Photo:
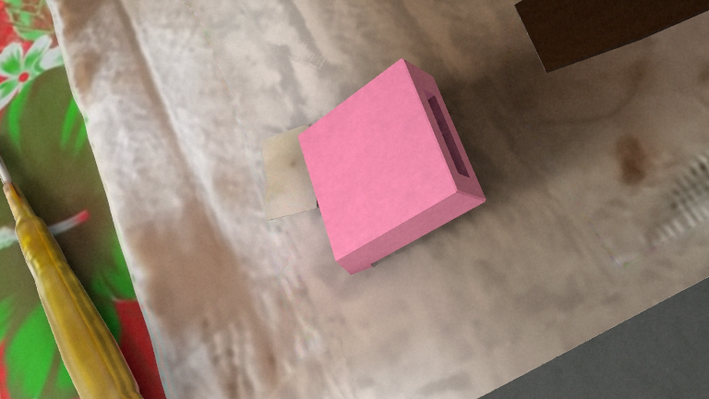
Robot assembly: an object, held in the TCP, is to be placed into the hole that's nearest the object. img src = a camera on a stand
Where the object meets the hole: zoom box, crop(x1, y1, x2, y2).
crop(290, 0, 630, 340)
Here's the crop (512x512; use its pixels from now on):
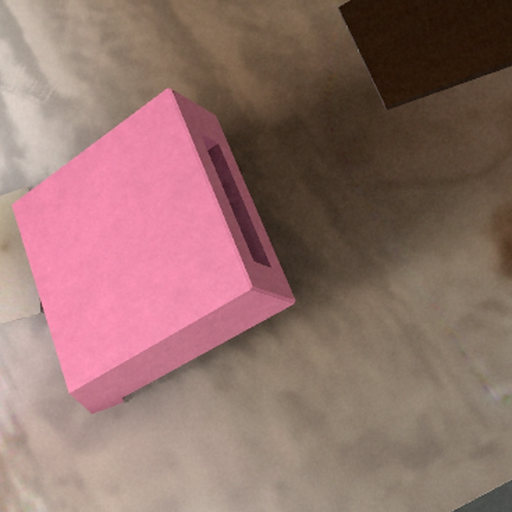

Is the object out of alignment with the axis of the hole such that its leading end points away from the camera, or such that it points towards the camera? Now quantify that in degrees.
14° towards

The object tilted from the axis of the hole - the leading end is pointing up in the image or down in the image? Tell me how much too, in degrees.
10° up

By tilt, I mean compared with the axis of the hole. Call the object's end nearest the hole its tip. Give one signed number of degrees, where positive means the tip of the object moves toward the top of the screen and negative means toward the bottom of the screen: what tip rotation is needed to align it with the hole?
-10

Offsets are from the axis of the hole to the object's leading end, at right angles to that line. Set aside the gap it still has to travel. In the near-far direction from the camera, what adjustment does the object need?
Move it farther from the camera.

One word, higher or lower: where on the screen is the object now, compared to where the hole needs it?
higher

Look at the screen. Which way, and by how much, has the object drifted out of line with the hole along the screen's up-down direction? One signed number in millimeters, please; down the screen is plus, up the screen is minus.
-8.1 mm
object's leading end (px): (361, 57)
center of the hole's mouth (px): (235, 199)
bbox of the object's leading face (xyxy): [337, 6, 386, 111]
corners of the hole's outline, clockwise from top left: (200, 132), (218, 143), (271, 268), (253, 261)
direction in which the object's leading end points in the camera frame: [-0.89, 0.37, 0.25]
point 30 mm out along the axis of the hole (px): (381, 105)
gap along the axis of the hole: 33.3 mm
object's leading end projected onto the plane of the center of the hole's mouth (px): (189, 174)
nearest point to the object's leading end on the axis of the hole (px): (399, 94)
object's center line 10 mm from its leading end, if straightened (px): (421, 16)
